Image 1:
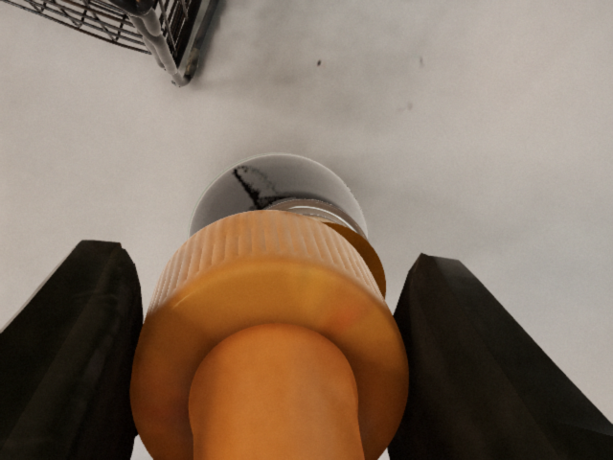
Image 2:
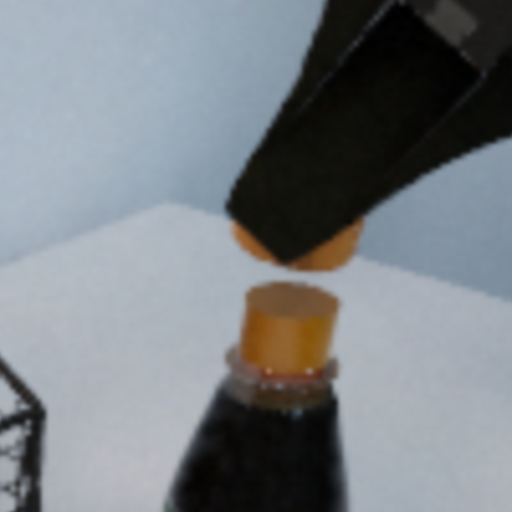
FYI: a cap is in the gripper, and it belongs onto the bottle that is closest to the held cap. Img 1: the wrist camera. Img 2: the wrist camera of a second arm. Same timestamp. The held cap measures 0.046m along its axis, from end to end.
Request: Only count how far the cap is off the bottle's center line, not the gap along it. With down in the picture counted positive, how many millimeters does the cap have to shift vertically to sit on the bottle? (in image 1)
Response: 0.9 mm
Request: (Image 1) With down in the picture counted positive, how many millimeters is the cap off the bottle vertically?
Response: -0.9 mm
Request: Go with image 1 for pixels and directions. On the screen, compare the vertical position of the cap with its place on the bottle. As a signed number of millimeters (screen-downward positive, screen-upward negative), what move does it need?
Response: +0.9 mm
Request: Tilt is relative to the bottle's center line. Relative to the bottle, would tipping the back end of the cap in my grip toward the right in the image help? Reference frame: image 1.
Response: Yes
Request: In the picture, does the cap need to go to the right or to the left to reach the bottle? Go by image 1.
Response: It needs to go to the right.
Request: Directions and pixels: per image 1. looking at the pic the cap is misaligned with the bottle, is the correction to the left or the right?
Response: to the right
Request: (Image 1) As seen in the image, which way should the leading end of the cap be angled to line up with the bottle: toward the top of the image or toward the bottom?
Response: bottom
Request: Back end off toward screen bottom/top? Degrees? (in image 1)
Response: Toward screen bottom, 9°
